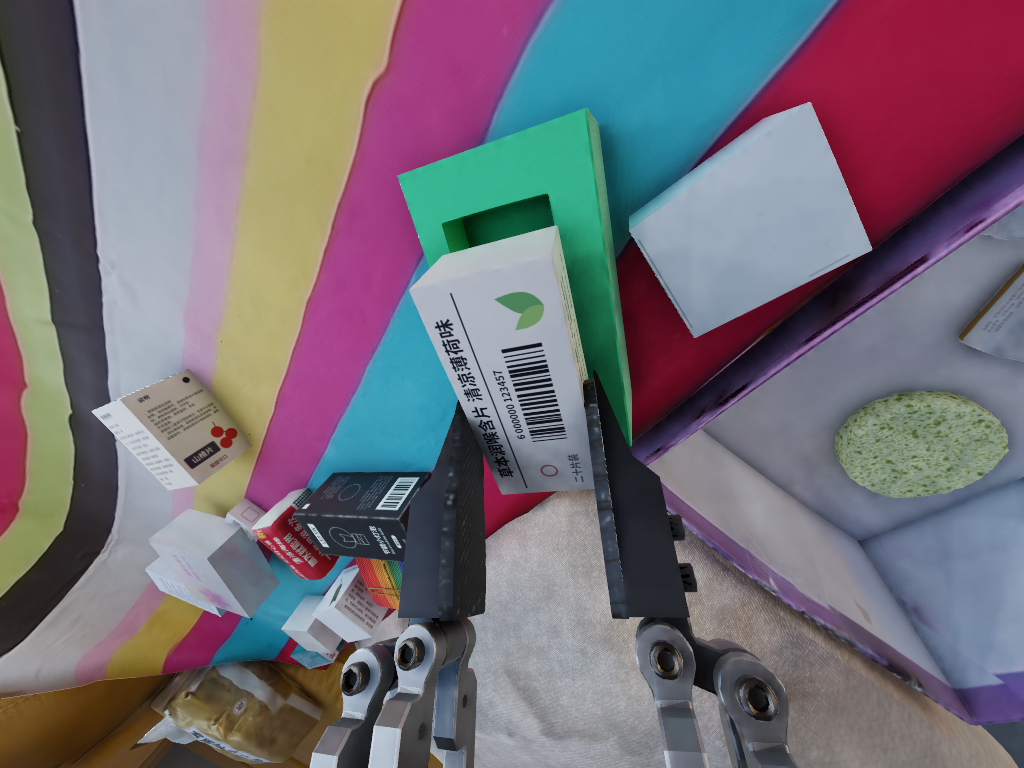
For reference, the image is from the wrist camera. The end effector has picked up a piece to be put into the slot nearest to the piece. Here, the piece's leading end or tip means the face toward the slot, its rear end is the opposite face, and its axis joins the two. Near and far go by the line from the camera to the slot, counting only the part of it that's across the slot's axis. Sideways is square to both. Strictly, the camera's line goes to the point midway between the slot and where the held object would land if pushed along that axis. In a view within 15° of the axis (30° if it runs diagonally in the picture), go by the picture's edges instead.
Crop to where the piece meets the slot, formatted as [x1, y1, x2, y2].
[280, 60, 780, 560]
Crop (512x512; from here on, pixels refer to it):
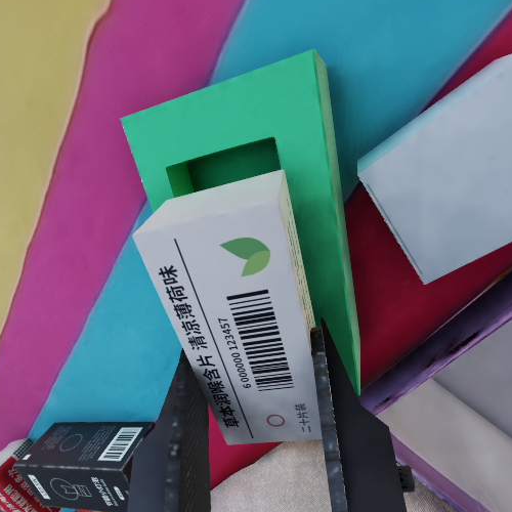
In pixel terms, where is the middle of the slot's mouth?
(247, 274)
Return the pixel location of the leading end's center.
(256, 301)
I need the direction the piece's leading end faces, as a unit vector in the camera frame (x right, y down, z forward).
[0.15, -0.59, 0.80]
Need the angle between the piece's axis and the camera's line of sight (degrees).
31.9°
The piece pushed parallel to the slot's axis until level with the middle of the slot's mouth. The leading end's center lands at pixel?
(261, 292)
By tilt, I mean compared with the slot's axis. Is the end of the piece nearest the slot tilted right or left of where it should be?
left
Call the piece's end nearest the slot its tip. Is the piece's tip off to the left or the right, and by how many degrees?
The left, 9.0°
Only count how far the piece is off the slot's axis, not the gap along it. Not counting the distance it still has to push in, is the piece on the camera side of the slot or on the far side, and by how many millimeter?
On the far side, 3 mm.
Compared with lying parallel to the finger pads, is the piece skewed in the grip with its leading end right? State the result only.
yes
